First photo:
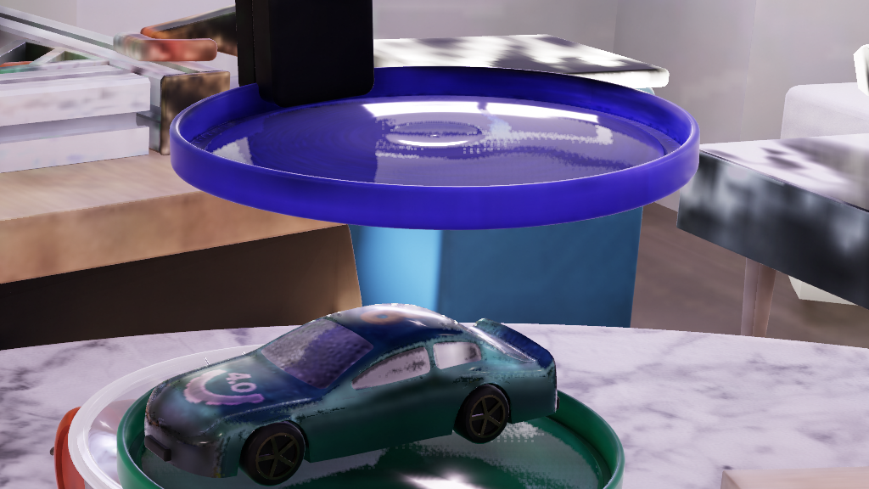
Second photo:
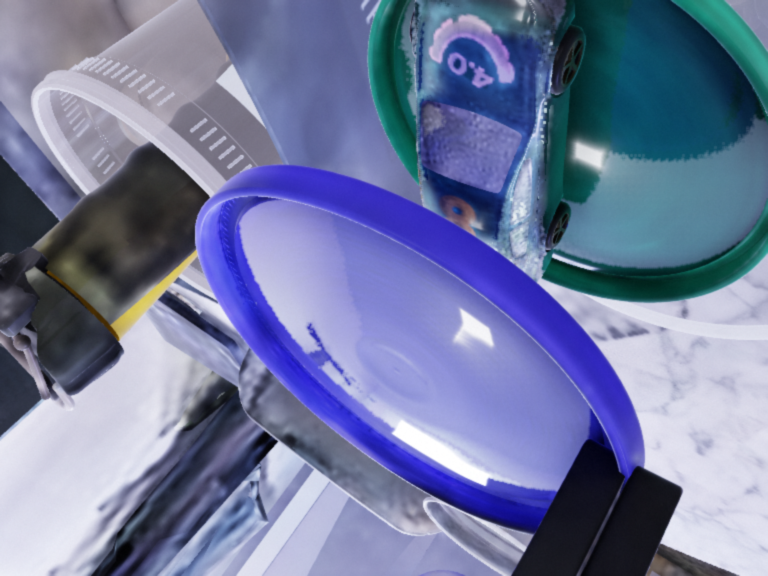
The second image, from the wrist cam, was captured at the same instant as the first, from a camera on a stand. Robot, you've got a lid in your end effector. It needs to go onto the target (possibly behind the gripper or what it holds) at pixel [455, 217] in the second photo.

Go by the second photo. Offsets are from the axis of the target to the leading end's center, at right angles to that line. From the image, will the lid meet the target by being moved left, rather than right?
Yes
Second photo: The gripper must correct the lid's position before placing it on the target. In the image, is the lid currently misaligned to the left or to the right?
To the right
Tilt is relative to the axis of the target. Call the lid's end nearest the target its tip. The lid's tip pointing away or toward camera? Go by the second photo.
away
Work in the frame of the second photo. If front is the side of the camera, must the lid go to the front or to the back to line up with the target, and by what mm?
To the front, 6.2 mm.
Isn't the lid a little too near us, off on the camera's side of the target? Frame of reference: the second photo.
No
